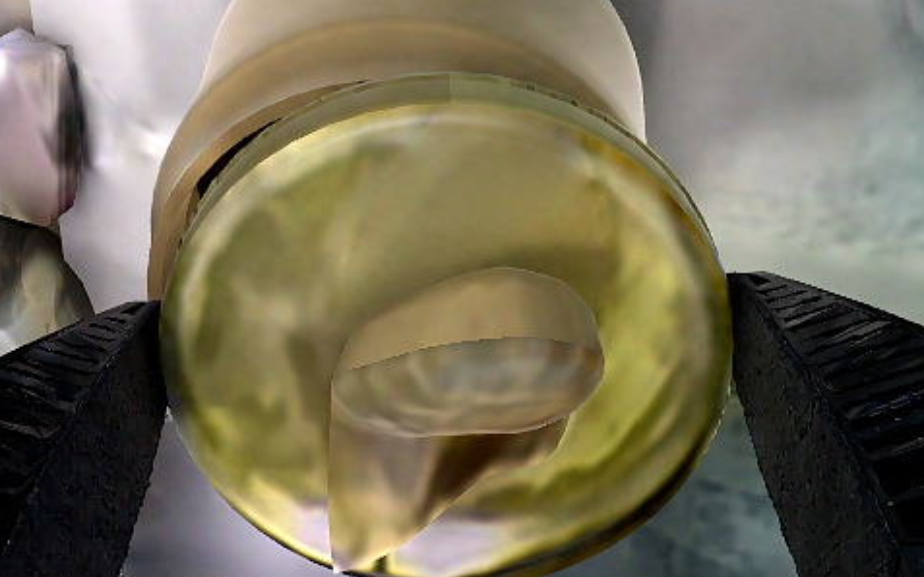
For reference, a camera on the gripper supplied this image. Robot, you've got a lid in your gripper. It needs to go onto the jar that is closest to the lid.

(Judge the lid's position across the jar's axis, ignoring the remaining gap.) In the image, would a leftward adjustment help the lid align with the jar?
Yes
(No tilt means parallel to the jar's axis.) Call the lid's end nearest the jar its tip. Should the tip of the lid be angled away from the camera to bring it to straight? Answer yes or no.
no
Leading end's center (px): (445, 339)
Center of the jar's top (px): (399, 317)
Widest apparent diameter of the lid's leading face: 559 px
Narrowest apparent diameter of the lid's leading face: 480 px
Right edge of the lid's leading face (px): (719, 363)
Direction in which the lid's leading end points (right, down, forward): [0.01, -0.49, 0.87]
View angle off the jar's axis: 34 degrees
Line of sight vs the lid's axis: 31 degrees
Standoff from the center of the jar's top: 4 mm
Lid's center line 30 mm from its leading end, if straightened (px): (435, 469)
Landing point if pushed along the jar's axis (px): (447, 322)
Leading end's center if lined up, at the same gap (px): (397, 333)
